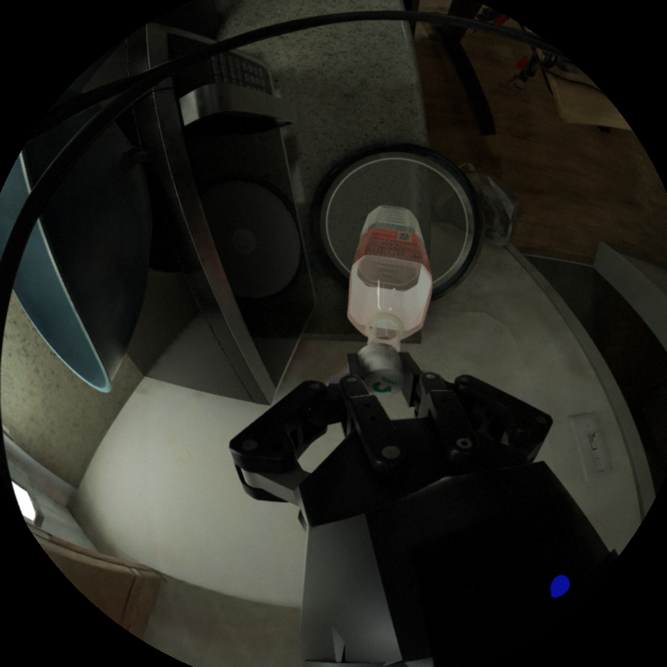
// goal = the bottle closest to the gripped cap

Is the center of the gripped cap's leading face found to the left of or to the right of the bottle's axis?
left
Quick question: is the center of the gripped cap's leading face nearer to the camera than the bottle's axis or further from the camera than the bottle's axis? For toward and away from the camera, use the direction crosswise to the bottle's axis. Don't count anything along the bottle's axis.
nearer
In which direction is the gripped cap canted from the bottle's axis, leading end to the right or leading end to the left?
left
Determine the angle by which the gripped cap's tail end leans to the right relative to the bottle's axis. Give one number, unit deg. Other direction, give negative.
13
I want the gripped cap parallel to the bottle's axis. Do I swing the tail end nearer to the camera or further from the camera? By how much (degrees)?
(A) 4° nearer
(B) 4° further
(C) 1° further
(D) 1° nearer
B
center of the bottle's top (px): (383, 347)
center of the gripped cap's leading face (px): (376, 359)
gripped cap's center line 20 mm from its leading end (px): (380, 381)
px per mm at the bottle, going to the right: 1.3
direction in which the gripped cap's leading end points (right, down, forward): [-0.01, -0.61, 0.79]
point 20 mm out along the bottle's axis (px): (381, 367)
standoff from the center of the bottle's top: 18.2 mm
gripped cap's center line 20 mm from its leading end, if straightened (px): (373, 382)
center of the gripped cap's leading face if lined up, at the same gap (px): (381, 365)
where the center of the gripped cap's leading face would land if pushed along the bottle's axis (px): (378, 341)
